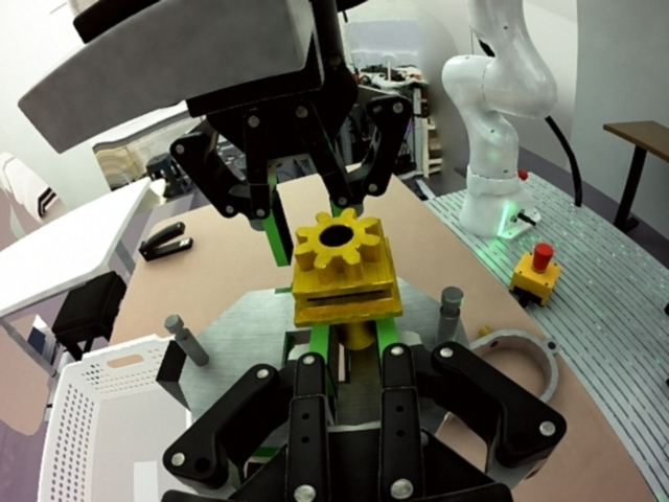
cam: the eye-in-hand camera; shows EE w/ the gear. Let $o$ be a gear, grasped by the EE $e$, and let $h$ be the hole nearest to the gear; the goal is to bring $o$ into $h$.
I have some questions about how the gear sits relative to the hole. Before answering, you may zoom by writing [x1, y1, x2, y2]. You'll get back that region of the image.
[200, 130, 490, 420]
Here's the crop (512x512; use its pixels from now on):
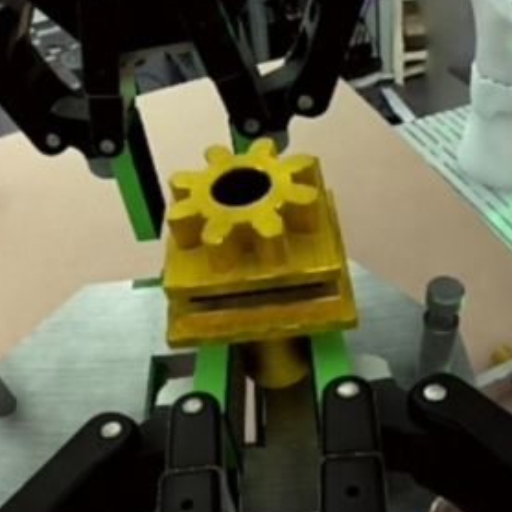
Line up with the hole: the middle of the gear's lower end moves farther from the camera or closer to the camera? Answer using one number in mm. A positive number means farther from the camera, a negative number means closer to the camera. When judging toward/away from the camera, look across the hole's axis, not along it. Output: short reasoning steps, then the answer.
Leading end at (276, 356), hole at (203, 398)
Gap along the axis ≈ 6.4 mm
Pushed straight in, it lands at (279, 368)
Its miss has a component of 9.3 px farther from the camera
Scale that way ≈ 2.64 px/mm
Offset = 9.3 / 2.64 = 3.5 mm
Answer: -3.5
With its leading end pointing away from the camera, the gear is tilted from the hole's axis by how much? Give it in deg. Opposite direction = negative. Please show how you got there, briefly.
If it were straight, the gear would be seen about 37° from end-on
It's seen about 32° from end-on
Its rear end leans 37 - 32 = 5° closer to the camera, so its leading end points farther from the camera
Answer: 5
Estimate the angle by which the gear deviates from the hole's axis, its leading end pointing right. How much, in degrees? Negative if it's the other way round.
1
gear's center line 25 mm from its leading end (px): (266, 307)
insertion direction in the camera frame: [0.16, 0.78, 0.61]
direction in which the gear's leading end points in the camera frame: [0.16, 0.72, 0.68]
